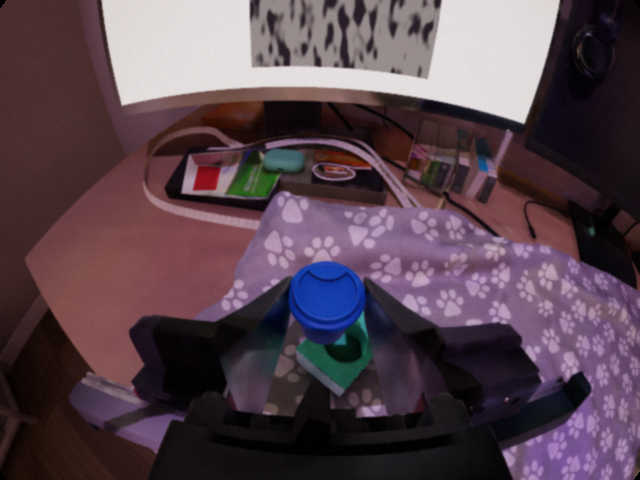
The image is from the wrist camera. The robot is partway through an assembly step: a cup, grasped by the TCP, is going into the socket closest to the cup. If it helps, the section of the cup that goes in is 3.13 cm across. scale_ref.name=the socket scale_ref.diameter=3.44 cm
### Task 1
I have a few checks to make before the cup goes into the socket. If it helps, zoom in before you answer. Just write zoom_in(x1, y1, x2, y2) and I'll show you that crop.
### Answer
zoom_in(240, 250, 380, 390)
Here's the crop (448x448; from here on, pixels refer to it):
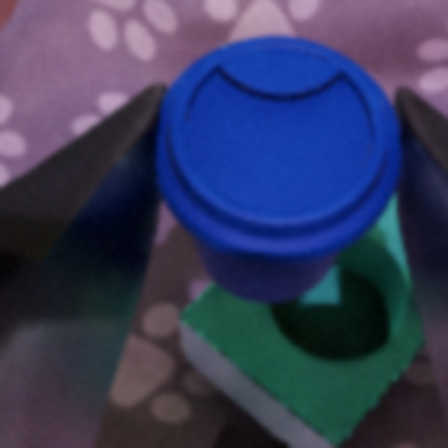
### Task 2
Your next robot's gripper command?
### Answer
Shift the cup 17.7 mm right and 9.1 mm to the far side. Then slide it straight in.
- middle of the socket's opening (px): x=338, y=293
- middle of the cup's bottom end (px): x=266, y=238
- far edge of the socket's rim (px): x=352, y=230
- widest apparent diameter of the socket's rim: 140 px
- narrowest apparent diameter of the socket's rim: 130 px
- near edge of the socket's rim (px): x=323, y=359
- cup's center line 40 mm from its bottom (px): x=277, y=139
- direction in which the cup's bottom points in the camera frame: [-0.03, 0.64, 0.77]
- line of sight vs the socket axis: 19 degrees
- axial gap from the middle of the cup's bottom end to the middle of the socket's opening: 48.9 mm
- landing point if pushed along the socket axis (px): x=258, y=310
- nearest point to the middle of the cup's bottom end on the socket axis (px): x=366, y=217
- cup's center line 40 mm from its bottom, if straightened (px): x=277, y=142
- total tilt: 1 degree
